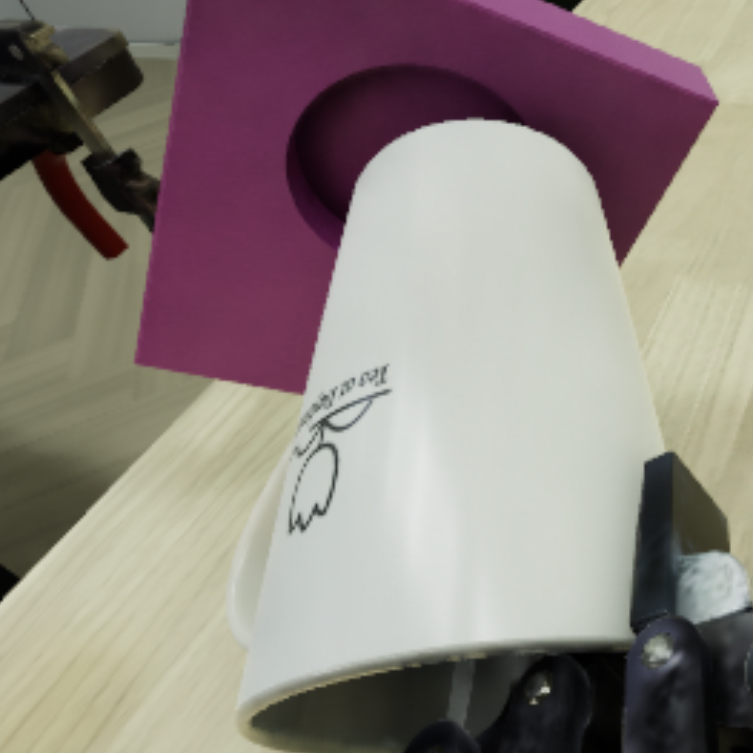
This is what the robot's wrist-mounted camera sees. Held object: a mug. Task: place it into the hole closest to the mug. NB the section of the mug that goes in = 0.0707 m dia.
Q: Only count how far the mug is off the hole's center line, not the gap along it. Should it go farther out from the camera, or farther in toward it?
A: Farther in toward the camera, 2 mm.

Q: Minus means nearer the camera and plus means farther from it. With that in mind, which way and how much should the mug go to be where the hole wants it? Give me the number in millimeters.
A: -2 mm

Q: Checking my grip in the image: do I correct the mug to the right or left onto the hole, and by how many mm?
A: Left, 18 mm

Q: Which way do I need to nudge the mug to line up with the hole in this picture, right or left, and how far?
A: Left, 18 mm

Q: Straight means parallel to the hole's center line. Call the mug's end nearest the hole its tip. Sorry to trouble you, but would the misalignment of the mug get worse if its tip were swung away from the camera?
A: No

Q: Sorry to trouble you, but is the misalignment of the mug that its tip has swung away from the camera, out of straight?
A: No
